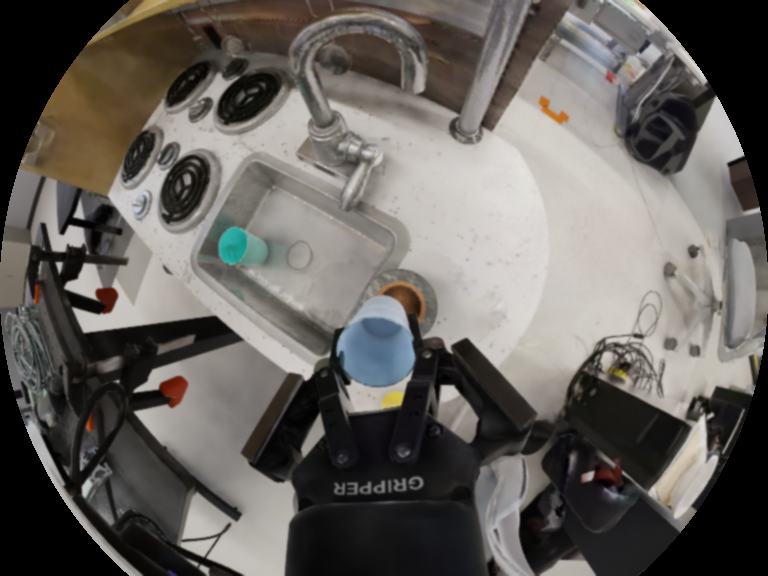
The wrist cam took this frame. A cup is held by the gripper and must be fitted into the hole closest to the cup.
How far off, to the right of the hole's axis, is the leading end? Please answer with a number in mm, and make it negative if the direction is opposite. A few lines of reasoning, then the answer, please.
Leading end at (382, 317), hole at (399, 307)
Gap along the axis ≈ 25.5 mm
Pushed straight in, it lands at (384, 314)
Its miss has a component of 15.2 px to the left
Scale that way ≈ 1.09 px/mm
Offset = 15.2 / 1.09 = 13.9 mm
Answer: -13.9
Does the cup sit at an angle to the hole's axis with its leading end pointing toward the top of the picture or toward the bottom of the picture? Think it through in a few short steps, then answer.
Leading end at (382, 317)
50 mm back along its center line: (378, 342)
If it were straight, that would be at (378, 324)
The difference has a component of 19.0 px toward the bottom of the picture
At about 1.53 px/mm, that's 19.0 / 1.53 = 12.4 mm
Its rear end leans asin(12.4 / 50) = 14° that way, so its leading end points toward the top of the picture
Answer: Up
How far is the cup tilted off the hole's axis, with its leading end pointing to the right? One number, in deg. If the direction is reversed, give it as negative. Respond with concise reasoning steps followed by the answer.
Leading end at (382, 317)
50 mm back along its center line: (378, 342)
If it were straight, that would be at (378, 324)
The difference has a component of 0.0 px to the right
At about 1.55 px/mm, that's 0.0 / 1.55 = 0.0 mm
Its rear end leans asin(0.0 / 50) = 0° that way
Answer: 0
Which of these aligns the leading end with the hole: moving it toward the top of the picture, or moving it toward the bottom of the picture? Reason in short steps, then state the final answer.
Leading end at (382, 317), hole at (399, 307)
Gap along the axis ≈ 25.5 mm
Pushed straight in, it lands at (384, 314)
Its miss has a component of 7.2 px toward the bottom of the picture
Scale that way ≈ 1.08 px/mm
Offset = 7.2 / 1.08 = 6.7 mm
Answer: Up
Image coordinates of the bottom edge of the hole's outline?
(399, 329)
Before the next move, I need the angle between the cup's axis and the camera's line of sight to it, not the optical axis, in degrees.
20
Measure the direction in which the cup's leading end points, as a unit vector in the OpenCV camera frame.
[0.05, -0.23, 0.97]
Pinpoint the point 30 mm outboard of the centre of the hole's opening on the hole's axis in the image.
(399, 309)
